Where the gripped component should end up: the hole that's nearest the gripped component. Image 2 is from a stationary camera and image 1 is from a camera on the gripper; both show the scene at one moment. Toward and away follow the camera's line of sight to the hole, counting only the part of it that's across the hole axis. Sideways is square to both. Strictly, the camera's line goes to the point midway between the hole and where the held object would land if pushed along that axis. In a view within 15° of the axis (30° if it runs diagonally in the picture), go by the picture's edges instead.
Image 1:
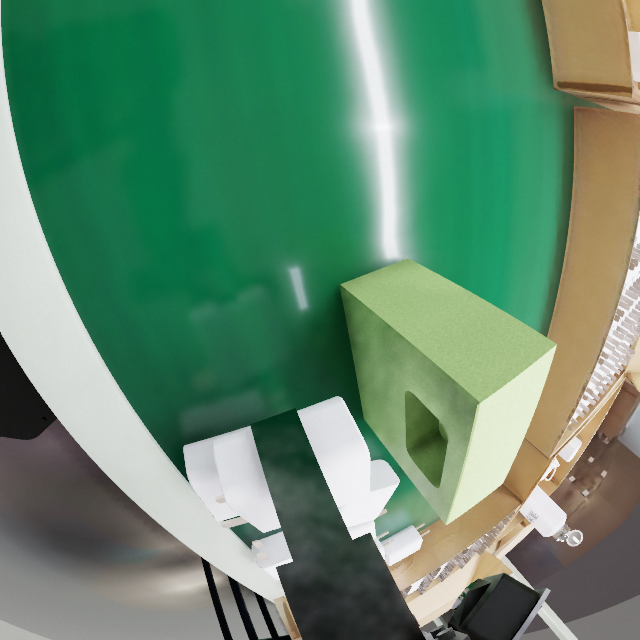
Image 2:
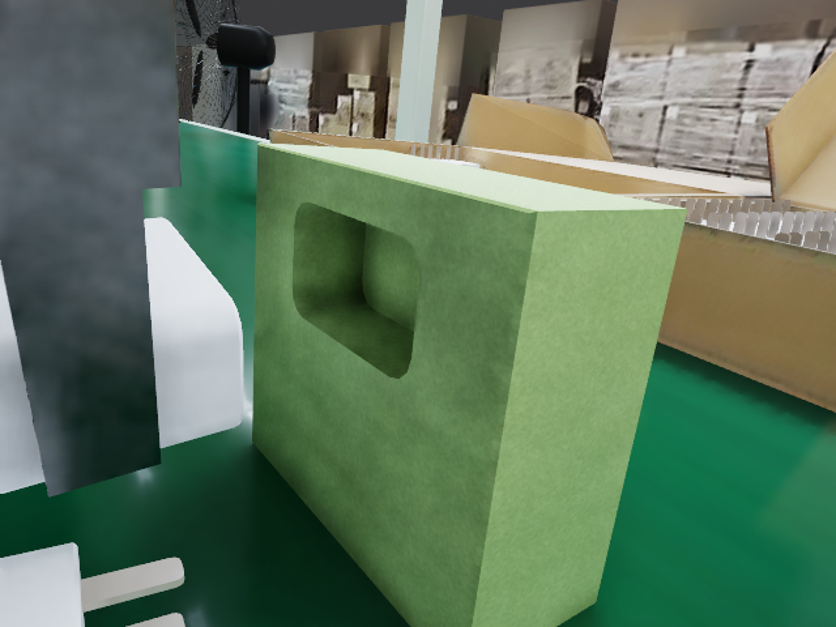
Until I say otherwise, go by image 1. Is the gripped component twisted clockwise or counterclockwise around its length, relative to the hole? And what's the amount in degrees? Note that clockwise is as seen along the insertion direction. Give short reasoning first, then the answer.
Across its leading end, its midline runs from [343, 422] to [371, 479]
Matched to the hole, that would run from [343, 425] to [371, 476]
So it's rolled about 9° clockwise
Answer: 9° clockwise

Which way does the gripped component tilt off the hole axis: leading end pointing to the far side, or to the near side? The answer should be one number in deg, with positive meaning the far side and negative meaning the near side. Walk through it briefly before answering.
If it were straight, the gripped component would be seen about 80° from end-on
It's seen about 82° from end-on
Its back end leans 82 - 80 = 2° to the far side, so its leading end points to the near side
Answer: -2

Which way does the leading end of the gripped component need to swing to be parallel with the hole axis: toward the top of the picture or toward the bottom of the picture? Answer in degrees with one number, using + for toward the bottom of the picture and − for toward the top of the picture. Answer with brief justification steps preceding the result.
Leading end at [356, 449]
50 mm back along its center line: [238, 491]
If it were straight, that would be at [242, 501]
The difference has a component of 10.3 px toward the top of the picture
At about 2.48 px/mm, that's 10.3 / 2.48 = 4.2 mm
Its back end leans asin(4.2 / 50) = 5° that way, so its leading end points toward the bottom of the picture
Answer: -5
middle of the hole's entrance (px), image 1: [423, 443]
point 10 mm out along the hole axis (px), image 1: [404, 455]
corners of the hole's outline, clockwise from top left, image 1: [404, 384], [449, 430], [438, 492], [405, 452]
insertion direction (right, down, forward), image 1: [0.90, -0.37, 0.23]
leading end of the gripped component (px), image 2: [200, 314]
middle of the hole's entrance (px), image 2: [345, 282]
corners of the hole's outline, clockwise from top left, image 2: [295, 197], [423, 243], [408, 389], [291, 310]
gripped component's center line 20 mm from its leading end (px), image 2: [94, 332]
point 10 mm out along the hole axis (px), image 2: [304, 286]
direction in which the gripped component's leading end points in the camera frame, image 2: [0.82, -0.18, 0.55]
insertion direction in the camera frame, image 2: [0.80, -0.11, 0.59]
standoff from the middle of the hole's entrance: 28.0 mm
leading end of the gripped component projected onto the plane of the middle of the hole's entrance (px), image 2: [320, 301]
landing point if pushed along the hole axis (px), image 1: [414, 418]
